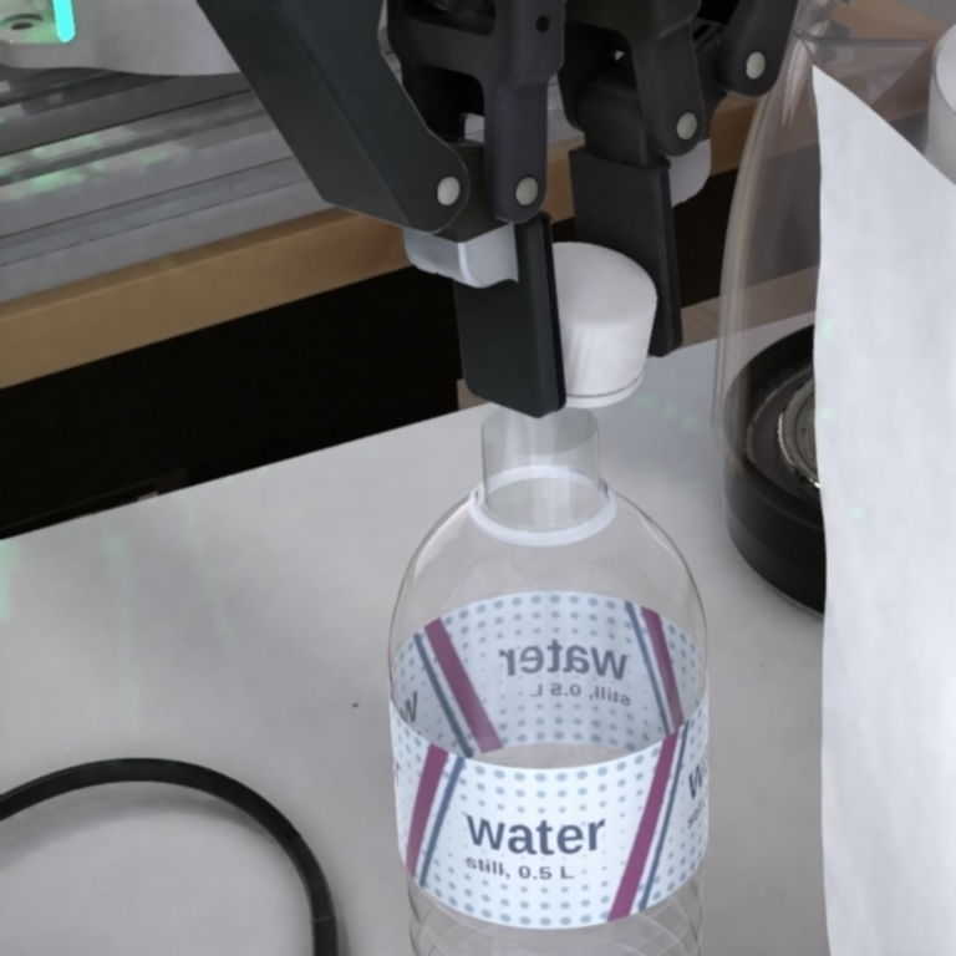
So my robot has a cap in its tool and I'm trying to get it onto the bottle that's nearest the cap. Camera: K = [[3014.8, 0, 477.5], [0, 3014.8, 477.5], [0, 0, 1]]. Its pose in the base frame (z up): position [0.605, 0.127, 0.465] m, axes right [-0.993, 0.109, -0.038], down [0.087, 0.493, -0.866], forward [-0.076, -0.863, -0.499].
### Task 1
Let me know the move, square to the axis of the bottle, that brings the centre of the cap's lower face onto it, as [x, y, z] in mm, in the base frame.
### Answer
[5.7, -3.6, 0.0]
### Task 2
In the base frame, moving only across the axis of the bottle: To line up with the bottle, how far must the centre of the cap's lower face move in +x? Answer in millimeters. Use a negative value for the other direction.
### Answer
6
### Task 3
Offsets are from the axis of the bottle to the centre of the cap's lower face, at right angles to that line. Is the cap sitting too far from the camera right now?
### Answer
No
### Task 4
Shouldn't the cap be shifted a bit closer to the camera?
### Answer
No
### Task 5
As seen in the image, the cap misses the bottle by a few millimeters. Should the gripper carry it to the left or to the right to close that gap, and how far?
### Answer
To the left, 6 mm
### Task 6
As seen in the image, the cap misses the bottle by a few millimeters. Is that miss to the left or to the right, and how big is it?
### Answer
To the right, 6 mm
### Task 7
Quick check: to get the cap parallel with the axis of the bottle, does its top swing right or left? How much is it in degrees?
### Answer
left, 10°
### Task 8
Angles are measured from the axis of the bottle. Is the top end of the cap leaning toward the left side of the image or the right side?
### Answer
Right side
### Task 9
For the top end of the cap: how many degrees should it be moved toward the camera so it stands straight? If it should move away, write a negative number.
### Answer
-10°
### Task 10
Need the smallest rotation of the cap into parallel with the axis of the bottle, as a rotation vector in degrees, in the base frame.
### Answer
[11, 9, 0]
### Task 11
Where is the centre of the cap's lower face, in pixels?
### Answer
(569, 361)
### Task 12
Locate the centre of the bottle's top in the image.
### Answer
(539, 425)
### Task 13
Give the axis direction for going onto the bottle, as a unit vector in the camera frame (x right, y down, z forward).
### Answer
[0.04, 0.87, 0.50]
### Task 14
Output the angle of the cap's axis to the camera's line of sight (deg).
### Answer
53°
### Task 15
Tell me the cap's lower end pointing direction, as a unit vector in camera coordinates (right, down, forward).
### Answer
[-0.13, 0.76, 0.63]
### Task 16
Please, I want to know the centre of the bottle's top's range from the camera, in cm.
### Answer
57.0 cm
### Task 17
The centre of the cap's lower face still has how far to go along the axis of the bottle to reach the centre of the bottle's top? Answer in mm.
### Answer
15 mm
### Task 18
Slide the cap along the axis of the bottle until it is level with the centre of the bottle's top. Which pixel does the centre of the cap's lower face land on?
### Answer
(571, 432)
